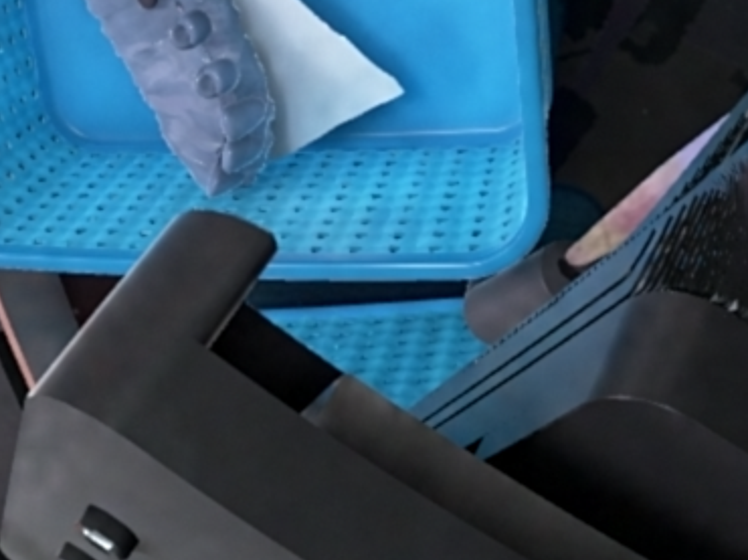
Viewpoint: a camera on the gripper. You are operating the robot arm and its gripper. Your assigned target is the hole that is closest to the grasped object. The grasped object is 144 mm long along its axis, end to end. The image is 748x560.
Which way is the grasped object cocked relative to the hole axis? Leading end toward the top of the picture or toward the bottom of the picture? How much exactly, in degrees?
Down, 3°
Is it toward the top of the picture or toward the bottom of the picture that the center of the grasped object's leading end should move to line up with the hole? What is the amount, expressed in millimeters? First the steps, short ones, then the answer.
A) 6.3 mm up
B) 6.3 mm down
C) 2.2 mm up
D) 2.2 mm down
Leading end at (570, 262), hole at (571, 274)
Gap along the axis ≈ 0.5 mm
Pushed straight in, it lands at (569, 262)
Its miss has a component of 11.3 px toward the top of the picture
Scale that way ≈ 5.09 px/mm
Offset = 11.3 / 5.09 = 2.2 mm
Answer: D
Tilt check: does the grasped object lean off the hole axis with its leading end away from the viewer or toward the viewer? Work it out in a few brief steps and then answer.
Leading end at (570, 262)
20 mm back along its center line: (620, 227)
If it were straight, that would be at (633, 228)
The difference has a component of 9.8 px toward the viewer
At about 4.0 px/mm, that's 9.8 / 4.0 = 2.4 mm
Its tail end leans asin(2.4 / 20) = 7° that way, so its leading end points away from the viewer
Answer: Away
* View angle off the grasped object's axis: 33°
